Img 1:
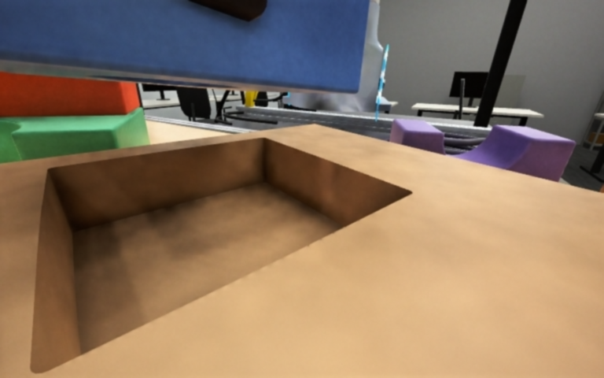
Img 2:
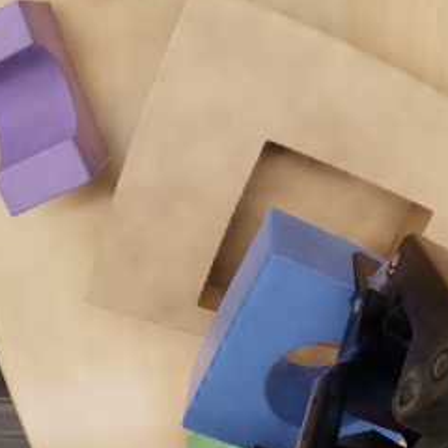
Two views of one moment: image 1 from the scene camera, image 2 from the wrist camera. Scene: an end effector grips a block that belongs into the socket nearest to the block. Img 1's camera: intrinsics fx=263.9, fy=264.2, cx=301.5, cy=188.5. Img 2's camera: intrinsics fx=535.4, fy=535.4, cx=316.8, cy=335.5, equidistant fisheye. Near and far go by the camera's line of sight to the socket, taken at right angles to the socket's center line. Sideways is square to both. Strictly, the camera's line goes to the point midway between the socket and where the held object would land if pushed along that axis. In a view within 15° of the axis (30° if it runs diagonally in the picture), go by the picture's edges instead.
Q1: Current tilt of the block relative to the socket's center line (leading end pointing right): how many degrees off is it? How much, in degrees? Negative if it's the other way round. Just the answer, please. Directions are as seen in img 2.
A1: +5.8
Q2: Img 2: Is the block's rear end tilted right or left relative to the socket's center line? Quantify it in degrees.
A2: Left, 5.8 deg
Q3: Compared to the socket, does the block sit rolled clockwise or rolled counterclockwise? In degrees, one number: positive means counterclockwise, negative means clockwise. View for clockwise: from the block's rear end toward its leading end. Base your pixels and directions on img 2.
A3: -2.5
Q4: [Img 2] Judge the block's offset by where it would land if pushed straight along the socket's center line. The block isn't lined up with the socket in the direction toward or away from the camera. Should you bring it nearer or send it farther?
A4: Nearer
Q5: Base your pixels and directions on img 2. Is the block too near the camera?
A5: No
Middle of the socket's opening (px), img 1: [222, 179]
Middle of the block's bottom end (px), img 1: [171, 83]
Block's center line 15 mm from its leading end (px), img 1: [166, 22]
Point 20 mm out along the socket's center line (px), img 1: [215, 107]
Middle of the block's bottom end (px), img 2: [316, 327]
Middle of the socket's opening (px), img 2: [314, 258]
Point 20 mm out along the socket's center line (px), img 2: [323, 280]
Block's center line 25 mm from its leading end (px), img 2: [321, 366]
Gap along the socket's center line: 24.9 mm
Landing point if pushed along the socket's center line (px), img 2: [307, 296]
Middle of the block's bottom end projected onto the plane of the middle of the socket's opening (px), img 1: [184, 166]
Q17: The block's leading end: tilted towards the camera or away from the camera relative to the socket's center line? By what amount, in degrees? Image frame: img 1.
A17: Towards, 4.6 deg
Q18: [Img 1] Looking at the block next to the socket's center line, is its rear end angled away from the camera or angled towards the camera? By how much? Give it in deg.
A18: Away, 4.6 deg
